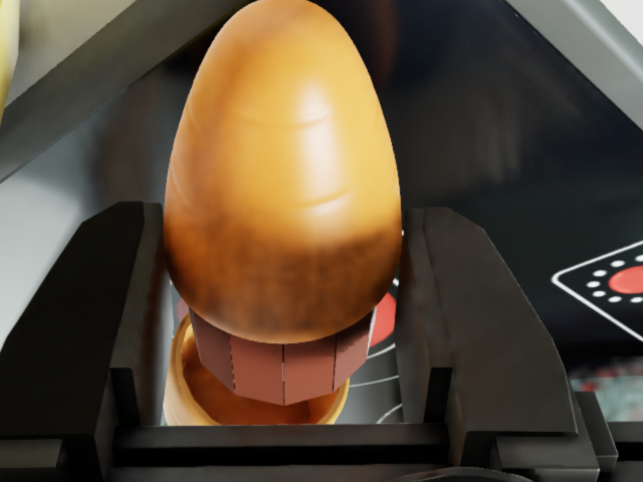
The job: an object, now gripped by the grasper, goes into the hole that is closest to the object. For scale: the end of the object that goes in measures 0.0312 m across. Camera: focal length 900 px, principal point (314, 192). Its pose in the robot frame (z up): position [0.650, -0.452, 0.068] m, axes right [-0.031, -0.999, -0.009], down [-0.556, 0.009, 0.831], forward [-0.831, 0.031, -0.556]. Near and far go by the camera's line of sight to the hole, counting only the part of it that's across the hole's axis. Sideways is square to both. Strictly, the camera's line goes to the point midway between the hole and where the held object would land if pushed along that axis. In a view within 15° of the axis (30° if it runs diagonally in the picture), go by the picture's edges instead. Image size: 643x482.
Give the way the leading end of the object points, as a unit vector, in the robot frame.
[-0.99, 0.06, 0.11]
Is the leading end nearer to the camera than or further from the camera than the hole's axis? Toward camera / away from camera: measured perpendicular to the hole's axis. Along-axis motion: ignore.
Nearer
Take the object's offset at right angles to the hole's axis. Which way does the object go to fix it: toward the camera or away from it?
Away from the camera, 7.6 mm.
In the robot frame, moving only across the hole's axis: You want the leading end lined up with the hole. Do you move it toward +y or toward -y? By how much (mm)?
-y, 2.1 mm
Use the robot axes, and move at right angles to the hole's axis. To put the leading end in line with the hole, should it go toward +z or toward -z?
-z
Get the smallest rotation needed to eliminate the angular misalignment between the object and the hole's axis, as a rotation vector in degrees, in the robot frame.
[-1, 0, -14]
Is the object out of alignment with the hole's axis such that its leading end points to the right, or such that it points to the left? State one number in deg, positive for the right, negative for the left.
13
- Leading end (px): (283, 322)
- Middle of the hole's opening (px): (262, 361)
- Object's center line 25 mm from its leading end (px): (283, 236)
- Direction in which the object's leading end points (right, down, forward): [-0.03, 0.64, 0.77]
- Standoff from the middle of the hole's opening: 27.5 mm
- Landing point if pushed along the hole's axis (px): (249, 392)
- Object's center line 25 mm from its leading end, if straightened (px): (322, 240)
